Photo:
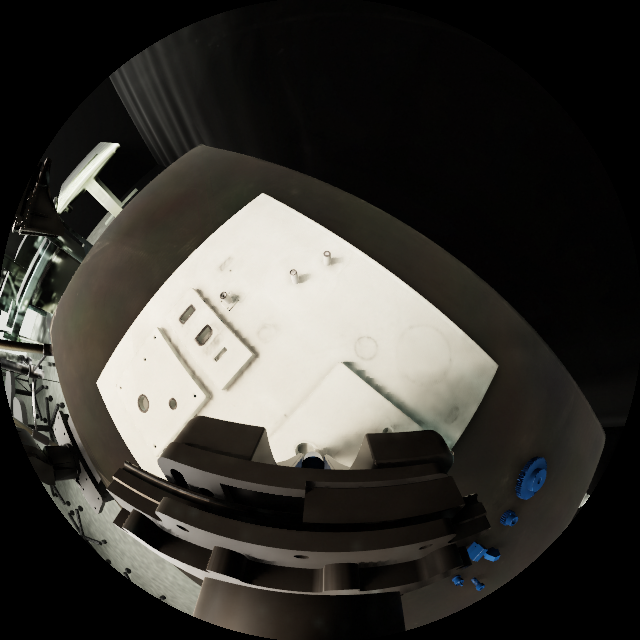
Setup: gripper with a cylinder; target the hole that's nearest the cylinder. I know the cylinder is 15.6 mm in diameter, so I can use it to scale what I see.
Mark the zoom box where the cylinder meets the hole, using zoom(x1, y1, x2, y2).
zoom(280, 420, 380, 520)
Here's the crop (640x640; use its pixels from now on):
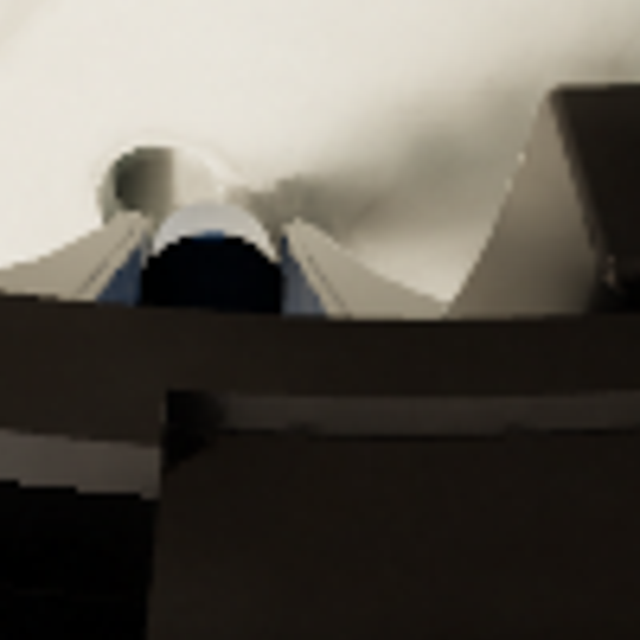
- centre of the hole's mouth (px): [160, 202]
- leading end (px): [211, 256]
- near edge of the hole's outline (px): [176, 146]
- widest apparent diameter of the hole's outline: 127 px
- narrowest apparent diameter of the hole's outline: 113 px
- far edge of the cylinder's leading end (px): [195, 309]
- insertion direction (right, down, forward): [0.04, 0.30, 0.95]
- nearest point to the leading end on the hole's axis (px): [155, 217]
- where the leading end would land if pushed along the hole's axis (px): [214, 240]
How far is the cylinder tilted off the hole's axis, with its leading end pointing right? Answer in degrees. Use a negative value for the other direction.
0
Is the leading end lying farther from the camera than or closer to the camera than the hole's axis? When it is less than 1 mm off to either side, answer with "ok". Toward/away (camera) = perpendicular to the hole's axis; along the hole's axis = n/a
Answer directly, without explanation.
farther
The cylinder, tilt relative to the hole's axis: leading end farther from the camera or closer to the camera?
farther
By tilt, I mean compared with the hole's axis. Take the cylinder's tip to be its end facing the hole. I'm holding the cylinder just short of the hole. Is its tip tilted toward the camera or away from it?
Away from the camera.
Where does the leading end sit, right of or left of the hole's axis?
right
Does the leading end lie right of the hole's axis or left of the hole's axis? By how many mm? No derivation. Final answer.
8.5 mm right
